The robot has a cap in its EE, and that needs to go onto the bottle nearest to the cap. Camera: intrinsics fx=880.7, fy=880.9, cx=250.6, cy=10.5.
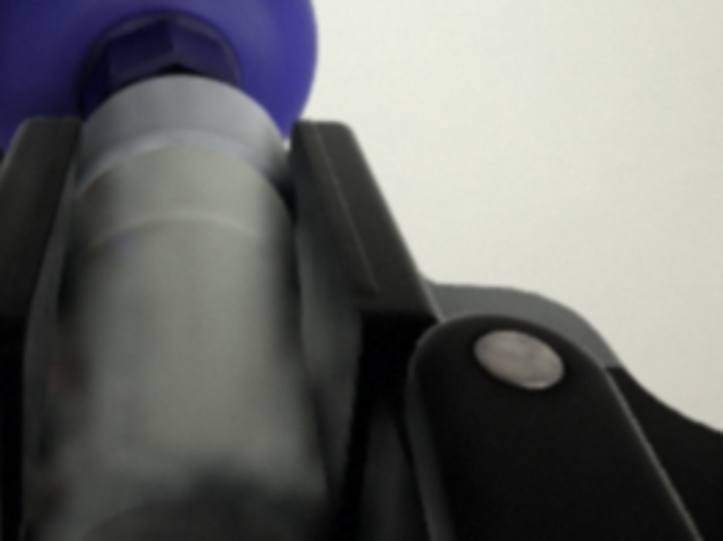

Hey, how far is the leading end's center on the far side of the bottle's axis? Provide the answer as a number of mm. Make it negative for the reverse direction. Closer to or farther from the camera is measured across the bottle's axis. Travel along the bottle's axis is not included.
3.7
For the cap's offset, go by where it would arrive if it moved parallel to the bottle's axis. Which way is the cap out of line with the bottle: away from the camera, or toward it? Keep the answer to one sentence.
It is out of line away from the camera.
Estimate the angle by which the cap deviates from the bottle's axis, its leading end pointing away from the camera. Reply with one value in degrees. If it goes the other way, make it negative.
3
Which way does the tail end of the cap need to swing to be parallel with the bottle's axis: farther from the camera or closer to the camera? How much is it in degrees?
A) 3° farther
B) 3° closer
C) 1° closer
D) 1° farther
A
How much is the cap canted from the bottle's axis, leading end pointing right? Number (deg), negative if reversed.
7
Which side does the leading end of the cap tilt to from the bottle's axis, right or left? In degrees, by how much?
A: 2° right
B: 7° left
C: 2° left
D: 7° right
D
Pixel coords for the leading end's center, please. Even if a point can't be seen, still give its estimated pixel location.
(179, 175)
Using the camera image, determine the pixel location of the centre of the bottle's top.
(171, 128)
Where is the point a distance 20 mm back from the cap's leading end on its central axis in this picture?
(179, 280)
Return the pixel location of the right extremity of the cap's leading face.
(286, 150)
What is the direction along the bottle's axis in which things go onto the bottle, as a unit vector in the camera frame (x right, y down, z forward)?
[-0.21, -0.32, 0.92]
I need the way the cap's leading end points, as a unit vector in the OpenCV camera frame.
[-0.08, -0.31, 0.95]
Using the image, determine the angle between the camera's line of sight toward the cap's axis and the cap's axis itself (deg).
29
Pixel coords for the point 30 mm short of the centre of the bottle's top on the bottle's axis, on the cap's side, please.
(215, 284)
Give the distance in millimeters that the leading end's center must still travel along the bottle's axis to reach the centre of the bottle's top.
4.5 mm
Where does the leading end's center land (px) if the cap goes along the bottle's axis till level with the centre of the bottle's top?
(174, 156)
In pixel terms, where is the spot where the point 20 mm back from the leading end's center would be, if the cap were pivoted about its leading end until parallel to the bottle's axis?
(209, 281)
